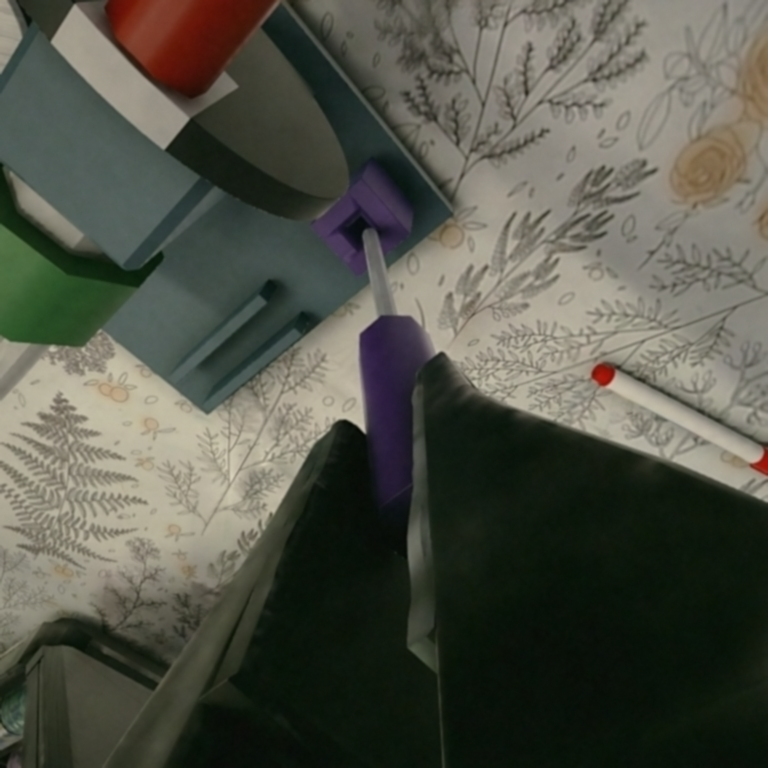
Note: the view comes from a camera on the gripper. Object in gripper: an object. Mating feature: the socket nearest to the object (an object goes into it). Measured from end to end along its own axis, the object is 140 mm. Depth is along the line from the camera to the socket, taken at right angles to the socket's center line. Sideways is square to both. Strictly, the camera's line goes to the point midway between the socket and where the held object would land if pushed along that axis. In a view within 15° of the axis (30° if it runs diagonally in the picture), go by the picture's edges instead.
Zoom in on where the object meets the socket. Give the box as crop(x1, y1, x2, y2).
crop(310, 160, 430, 280)
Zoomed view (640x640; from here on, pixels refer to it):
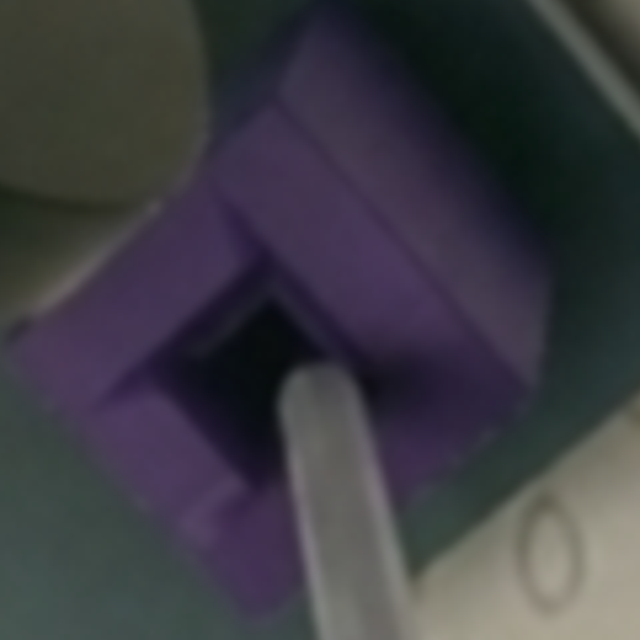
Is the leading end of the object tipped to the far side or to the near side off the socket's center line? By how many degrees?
Far side, 5°
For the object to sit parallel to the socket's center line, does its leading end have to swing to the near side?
Yes
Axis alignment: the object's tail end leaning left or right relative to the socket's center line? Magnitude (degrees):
Right, 9°
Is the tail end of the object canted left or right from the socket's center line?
Right
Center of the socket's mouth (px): (265, 375)
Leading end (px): (318, 392)
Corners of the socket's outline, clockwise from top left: (149, 365), (269, 257), (382, 385), (262, 488)
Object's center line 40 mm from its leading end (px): (364, 611)
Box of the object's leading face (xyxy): [282, 356, 353, 427]
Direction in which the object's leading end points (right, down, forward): [-0.09, -0.53, 0.84]
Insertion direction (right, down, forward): [0.09, -0.55, 0.83]
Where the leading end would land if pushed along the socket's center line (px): (321, 383)
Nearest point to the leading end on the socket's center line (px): (262, 384)
